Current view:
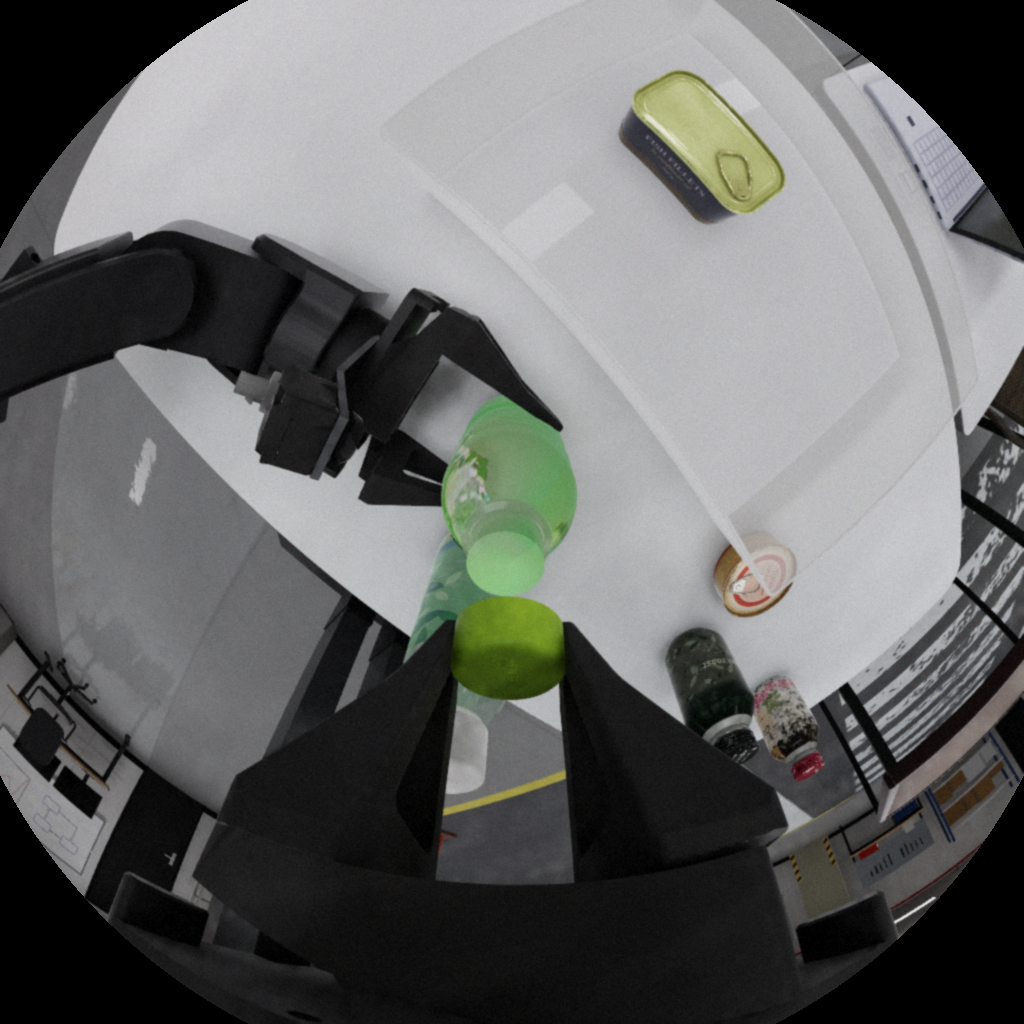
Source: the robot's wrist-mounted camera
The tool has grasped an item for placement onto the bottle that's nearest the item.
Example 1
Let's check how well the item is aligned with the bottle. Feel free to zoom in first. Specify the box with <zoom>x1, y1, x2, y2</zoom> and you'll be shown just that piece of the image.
<zoom>410, 480, 630, 700</zoom>
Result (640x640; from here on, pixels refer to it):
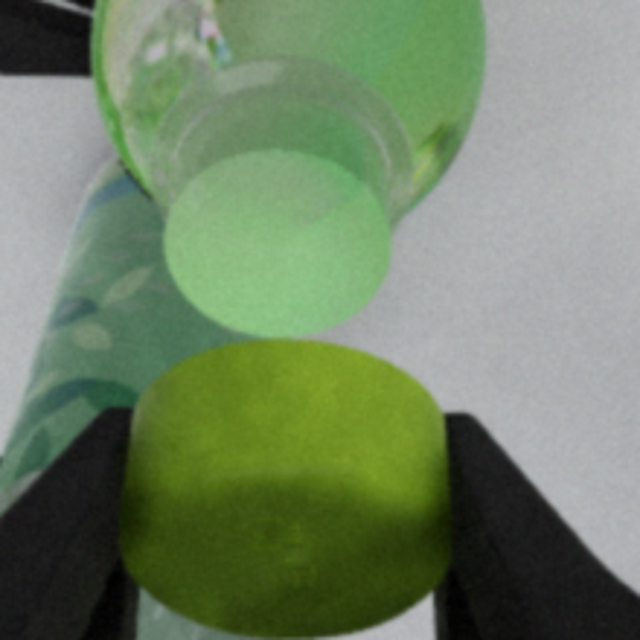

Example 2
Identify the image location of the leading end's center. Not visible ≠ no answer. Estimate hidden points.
(288, 446)

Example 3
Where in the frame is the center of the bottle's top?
(277, 249)

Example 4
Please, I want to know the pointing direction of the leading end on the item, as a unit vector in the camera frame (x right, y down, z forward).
[0.03, -0.56, 0.83]

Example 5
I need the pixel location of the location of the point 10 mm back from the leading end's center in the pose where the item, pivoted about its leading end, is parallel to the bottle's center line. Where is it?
(287, 523)

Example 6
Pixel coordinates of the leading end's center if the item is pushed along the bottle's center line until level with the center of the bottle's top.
(292, 281)

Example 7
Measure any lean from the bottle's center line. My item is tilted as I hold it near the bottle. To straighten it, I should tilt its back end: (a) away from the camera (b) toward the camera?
b

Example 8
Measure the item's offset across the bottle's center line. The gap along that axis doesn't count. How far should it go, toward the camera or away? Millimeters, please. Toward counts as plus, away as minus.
+4 mm

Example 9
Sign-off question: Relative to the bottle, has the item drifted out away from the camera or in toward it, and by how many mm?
Out away from the camera, 4 mm

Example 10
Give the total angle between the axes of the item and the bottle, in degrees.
8°
